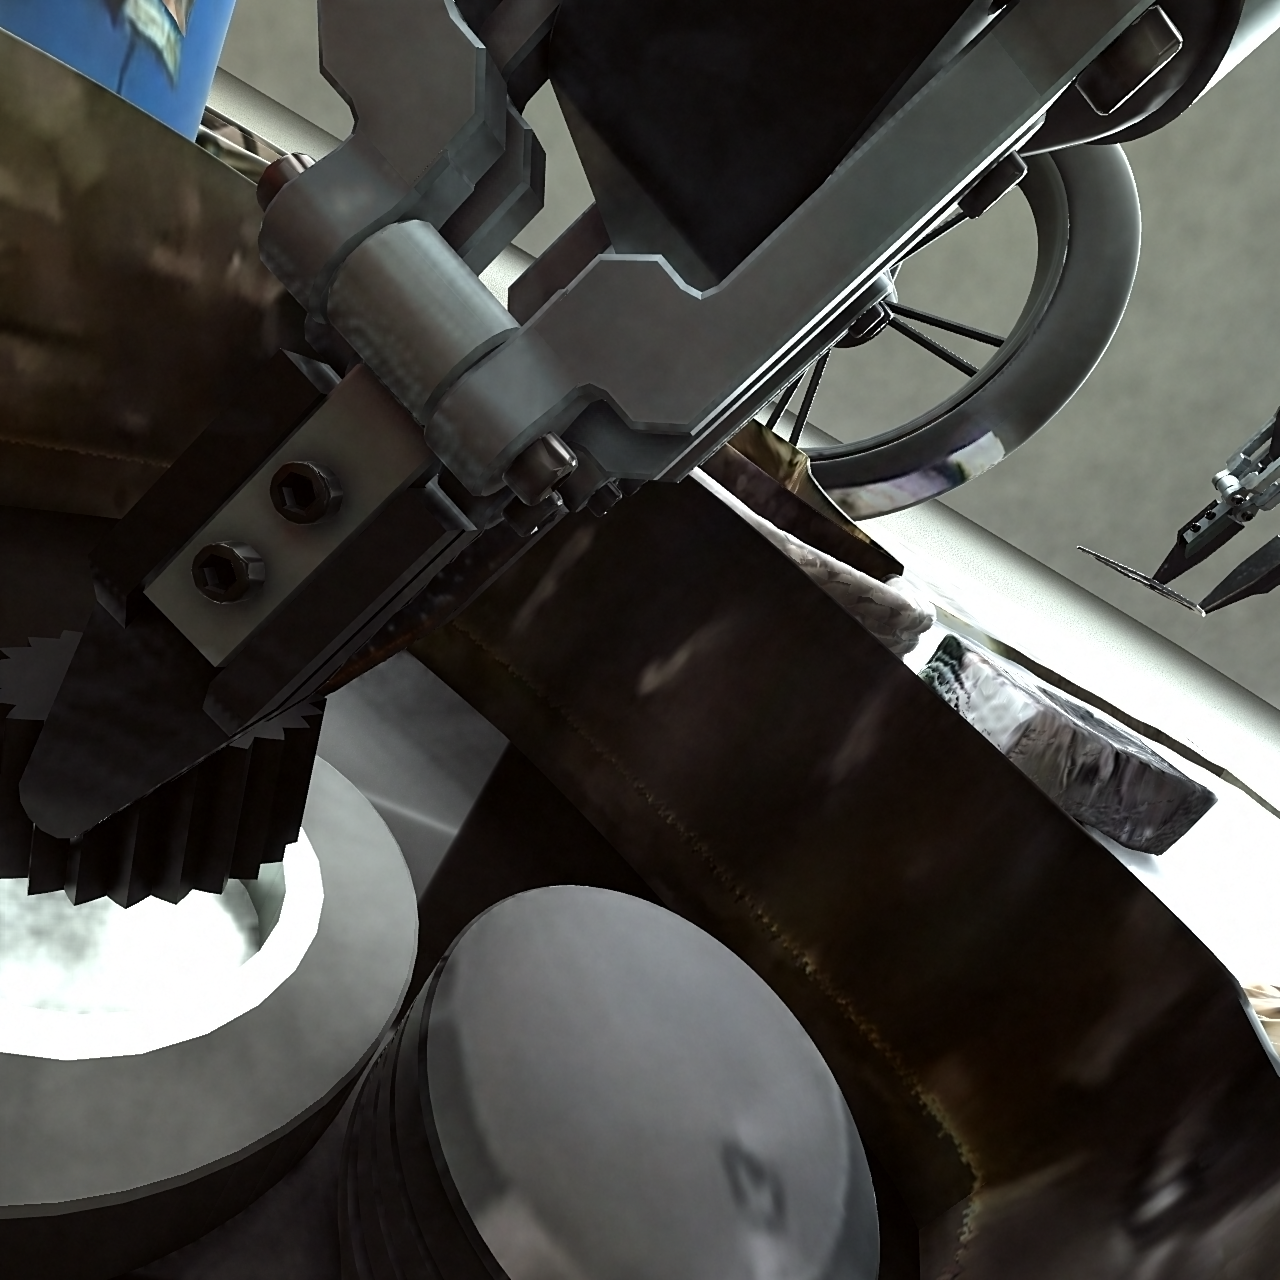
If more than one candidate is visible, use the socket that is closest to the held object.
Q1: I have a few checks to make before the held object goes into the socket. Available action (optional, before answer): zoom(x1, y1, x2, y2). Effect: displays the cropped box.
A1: zoom(0, 640, 480, 1120)
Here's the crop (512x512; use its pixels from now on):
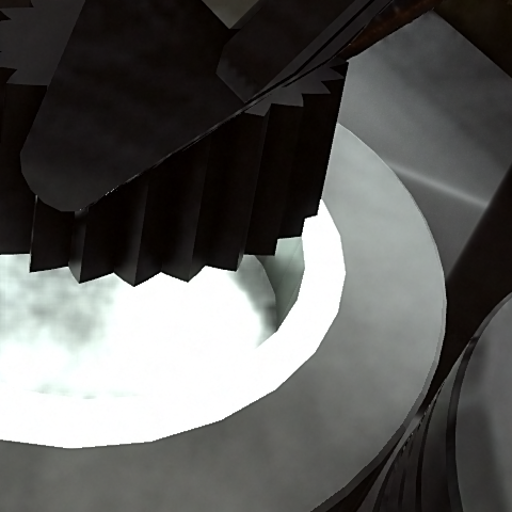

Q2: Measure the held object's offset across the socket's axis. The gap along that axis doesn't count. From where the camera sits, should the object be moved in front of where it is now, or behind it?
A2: in front

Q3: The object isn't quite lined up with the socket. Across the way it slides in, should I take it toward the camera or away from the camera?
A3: toward

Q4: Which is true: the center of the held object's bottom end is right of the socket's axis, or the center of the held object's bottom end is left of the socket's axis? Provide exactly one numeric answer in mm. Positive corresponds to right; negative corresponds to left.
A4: 0.9

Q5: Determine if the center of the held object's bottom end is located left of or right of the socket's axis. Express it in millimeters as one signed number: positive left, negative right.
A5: -0.9

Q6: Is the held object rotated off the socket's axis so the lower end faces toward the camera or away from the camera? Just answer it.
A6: toward

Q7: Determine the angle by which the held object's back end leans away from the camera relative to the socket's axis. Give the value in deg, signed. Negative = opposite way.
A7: 11.2

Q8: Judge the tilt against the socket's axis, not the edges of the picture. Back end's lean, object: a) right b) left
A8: b

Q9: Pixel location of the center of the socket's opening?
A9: (128, 246)

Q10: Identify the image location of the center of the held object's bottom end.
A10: (158, 189)

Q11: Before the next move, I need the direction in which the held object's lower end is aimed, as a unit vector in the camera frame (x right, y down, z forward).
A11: [-0.28, 0.92, 0.25]

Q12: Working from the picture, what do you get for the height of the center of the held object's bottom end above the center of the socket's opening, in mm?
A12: 6.9 mm

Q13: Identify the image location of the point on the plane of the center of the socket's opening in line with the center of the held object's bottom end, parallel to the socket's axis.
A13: (144, 227)

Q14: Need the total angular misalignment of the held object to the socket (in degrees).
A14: 14.8°
